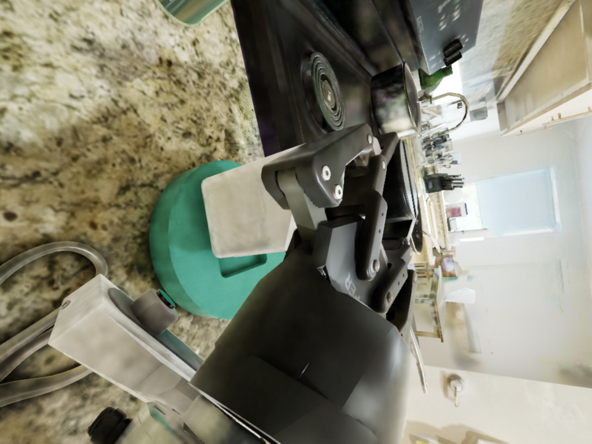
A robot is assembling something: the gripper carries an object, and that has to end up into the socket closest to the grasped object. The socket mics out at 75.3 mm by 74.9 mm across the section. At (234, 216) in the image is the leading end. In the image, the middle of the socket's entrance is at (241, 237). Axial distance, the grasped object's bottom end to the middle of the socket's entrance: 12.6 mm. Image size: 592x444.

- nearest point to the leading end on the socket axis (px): (250, 235)

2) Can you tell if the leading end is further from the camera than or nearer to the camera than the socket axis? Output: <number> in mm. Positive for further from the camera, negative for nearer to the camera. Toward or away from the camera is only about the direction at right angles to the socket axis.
-19.0
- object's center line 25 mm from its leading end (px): (252, 212)
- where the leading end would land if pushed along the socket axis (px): (225, 218)

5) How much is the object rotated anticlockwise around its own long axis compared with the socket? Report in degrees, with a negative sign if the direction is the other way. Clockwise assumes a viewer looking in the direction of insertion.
-1
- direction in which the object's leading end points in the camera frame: [-0.84, 0.15, 0.52]
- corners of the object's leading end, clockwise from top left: (198, 180), (251, 183), (262, 246), (212, 258)

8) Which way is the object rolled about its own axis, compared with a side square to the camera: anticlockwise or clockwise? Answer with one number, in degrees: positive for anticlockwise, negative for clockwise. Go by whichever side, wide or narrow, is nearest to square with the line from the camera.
-5

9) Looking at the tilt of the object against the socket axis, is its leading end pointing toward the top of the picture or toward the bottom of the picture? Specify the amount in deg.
1 degree down
